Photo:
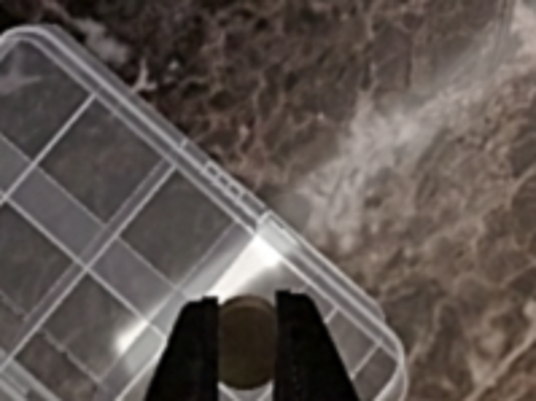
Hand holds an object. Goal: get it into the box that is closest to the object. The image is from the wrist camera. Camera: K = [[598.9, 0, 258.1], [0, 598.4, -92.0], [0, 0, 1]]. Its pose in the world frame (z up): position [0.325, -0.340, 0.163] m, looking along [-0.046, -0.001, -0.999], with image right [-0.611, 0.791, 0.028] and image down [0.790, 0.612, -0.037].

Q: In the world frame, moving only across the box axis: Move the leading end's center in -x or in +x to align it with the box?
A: +x
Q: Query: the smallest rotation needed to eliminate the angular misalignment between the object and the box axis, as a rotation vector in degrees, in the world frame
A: [0, 0, 0]
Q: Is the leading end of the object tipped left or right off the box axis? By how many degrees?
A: 0°
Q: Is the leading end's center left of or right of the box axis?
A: right
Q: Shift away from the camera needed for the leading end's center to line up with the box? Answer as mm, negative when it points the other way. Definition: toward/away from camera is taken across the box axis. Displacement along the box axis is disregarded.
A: +15.6
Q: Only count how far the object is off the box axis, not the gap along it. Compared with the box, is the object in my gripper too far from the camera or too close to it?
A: It's too close to the camera.
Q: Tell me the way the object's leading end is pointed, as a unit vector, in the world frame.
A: [0.01, 0.00, -1.00]
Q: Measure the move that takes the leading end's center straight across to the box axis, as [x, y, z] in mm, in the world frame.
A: [21.1, -4.7, 0.0]
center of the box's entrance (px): [172, 252]
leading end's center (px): [245, 328]
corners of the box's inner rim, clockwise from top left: [175, 167], [254, 236], [168, 337], [88, 268]
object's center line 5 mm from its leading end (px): [245, 351]
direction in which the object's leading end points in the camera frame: [-0.03, 0.04, 1.00]
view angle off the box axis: 28°
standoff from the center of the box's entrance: 48.4 mm
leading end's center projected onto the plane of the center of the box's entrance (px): [244, 190]
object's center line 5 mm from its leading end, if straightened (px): [245, 351]
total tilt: 0°
